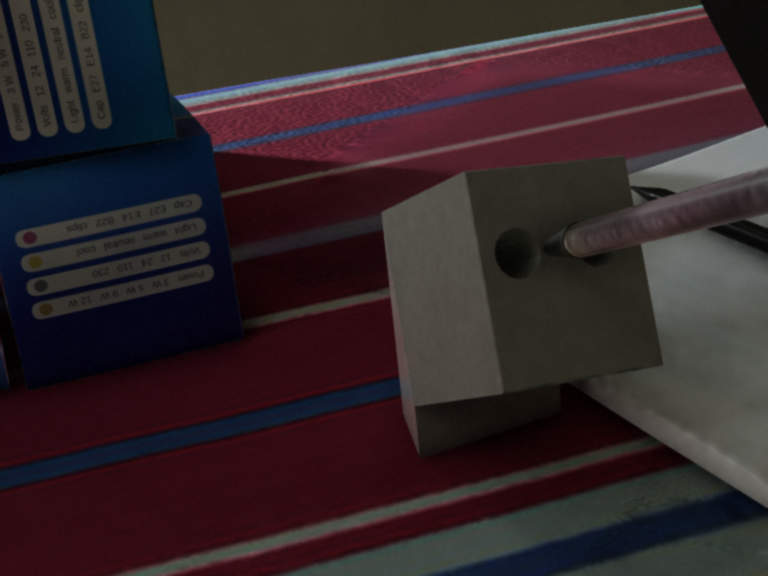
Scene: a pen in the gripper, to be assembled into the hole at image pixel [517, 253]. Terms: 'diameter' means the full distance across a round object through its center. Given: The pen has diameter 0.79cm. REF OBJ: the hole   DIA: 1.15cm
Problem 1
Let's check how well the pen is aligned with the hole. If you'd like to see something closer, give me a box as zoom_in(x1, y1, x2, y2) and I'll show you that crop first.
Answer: zoom_in(430, 100, 650, 320)
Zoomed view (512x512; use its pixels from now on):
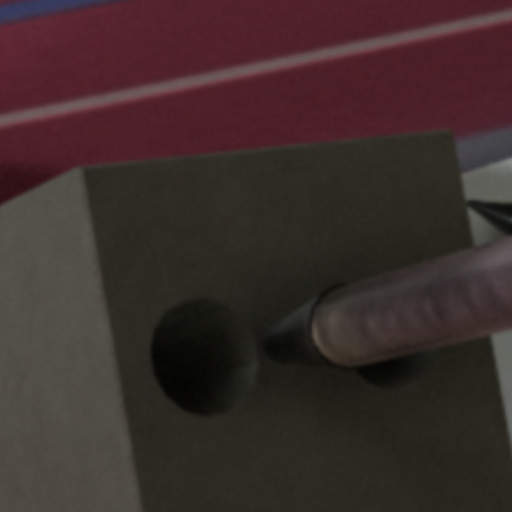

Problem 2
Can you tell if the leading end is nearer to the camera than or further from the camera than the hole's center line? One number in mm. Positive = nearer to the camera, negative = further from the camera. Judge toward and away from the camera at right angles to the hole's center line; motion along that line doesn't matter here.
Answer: -7.6

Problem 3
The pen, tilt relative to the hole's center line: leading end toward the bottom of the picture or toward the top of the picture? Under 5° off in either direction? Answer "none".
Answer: none

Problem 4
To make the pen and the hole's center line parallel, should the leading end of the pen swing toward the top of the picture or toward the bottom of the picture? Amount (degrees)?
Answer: down, 1°

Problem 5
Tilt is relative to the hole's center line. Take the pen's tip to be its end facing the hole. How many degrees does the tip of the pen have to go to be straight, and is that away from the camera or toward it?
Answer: 9°, toward the camera

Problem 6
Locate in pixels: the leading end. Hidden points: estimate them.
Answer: (279, 345)

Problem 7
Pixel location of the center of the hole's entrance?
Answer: (204, 356)

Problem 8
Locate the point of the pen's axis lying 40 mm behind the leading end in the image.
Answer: (457, 298)

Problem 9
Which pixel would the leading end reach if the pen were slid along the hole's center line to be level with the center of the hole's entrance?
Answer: (274, 347)
